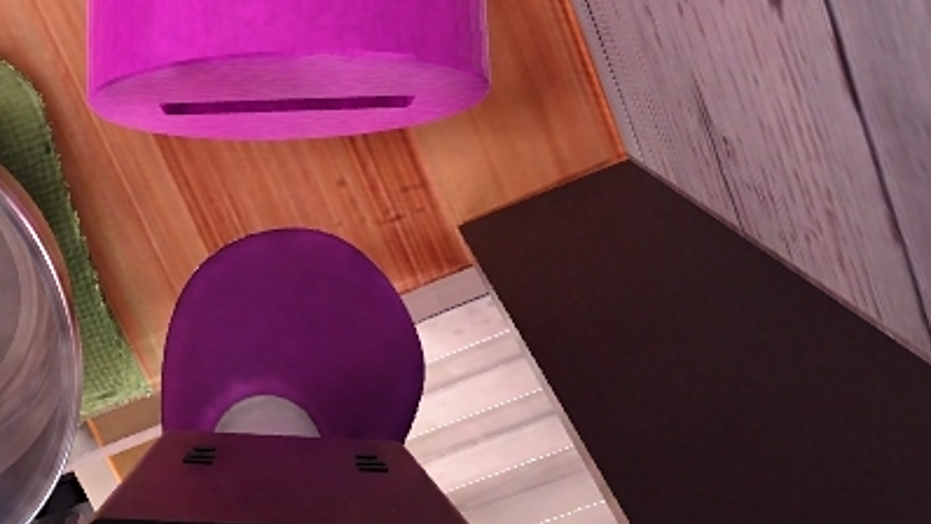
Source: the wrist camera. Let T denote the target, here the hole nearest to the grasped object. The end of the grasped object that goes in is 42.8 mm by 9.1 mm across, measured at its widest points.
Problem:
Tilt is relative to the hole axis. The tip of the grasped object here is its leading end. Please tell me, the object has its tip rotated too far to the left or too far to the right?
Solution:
Too far to the right.
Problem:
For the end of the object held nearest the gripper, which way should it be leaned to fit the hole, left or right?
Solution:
right
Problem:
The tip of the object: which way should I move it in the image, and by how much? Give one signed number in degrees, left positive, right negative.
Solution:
2°
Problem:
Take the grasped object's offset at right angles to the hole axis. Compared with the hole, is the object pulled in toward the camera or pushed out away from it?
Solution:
Pulled in
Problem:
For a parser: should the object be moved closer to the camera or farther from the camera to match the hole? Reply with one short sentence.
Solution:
It should be moved farther from the camera.
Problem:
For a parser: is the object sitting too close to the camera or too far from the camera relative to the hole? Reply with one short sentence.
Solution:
It is too close to the camera.
